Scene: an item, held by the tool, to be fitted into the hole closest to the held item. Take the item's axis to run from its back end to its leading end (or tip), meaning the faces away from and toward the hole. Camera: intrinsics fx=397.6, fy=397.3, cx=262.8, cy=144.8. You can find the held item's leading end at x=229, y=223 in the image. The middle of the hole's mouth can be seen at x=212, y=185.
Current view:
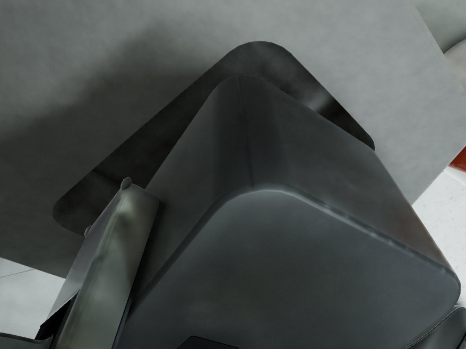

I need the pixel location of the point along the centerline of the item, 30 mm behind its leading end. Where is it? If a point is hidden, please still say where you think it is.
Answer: x=235, y=324
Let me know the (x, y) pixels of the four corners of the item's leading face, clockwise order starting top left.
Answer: x=234, y=57, x=391, y=160, x=226, y=329, x=80, y=280
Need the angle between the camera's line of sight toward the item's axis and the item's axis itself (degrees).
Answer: 42°
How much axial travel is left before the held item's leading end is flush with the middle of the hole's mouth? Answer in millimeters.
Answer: 8.5 mm
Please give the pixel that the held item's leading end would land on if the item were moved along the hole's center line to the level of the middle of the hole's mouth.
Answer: x=227, y=198
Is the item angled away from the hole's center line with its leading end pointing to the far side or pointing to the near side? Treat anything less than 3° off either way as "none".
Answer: Far side
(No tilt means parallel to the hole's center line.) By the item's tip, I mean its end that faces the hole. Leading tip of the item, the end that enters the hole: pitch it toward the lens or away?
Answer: Toward the lens
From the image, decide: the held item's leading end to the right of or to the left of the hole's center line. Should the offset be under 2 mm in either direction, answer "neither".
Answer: Right
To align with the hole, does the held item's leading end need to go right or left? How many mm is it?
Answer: Left, 3.9 mm
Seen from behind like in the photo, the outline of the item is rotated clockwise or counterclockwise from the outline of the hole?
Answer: counterclockwise
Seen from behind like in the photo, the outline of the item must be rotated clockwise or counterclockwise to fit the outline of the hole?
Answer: clockwise
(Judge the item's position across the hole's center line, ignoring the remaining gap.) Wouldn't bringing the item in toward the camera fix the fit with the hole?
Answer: Yes
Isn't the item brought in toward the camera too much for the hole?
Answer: No
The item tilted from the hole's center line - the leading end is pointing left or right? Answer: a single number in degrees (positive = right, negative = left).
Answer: +1
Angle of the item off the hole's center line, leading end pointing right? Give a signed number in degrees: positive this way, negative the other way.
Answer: +1
